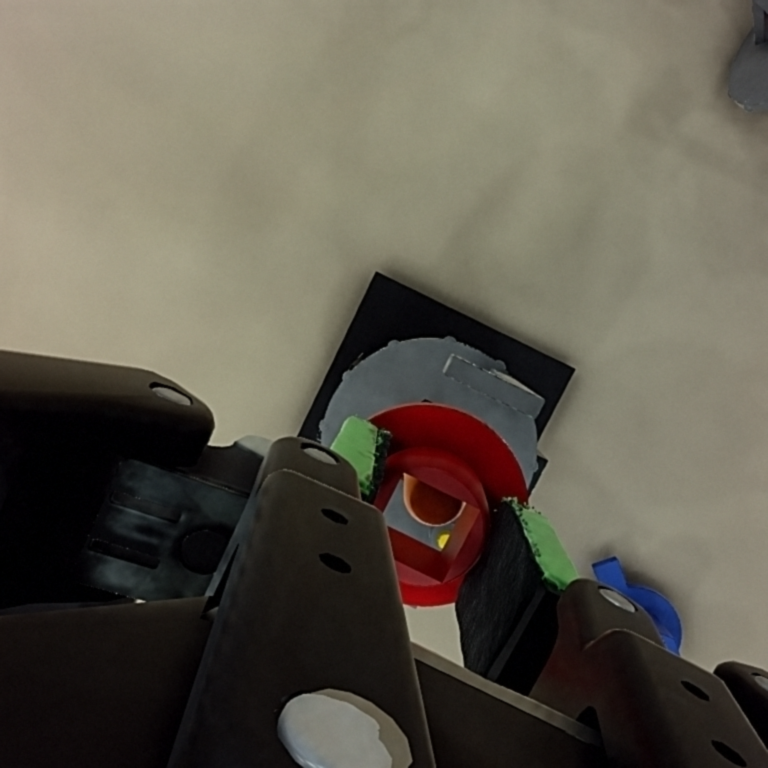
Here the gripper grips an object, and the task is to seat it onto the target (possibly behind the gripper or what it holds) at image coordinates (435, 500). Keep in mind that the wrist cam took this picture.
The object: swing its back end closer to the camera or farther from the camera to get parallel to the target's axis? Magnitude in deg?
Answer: Closer, 1°

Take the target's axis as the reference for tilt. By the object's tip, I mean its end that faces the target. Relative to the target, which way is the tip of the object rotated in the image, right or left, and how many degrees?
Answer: Right, 2 degrees

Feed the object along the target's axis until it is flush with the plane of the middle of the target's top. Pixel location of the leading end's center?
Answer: [422, 487]

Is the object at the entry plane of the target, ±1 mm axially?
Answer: No

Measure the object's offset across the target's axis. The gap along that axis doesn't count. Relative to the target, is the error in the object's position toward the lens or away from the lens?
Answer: Toward the lens

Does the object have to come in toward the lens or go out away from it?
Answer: out

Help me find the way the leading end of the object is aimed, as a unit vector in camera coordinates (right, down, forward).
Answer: [0.06, -0.12, 0.99]

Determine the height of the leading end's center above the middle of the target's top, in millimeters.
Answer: 11.5 mm

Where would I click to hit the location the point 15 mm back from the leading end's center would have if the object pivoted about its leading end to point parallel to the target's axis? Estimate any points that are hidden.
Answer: [425, 525]
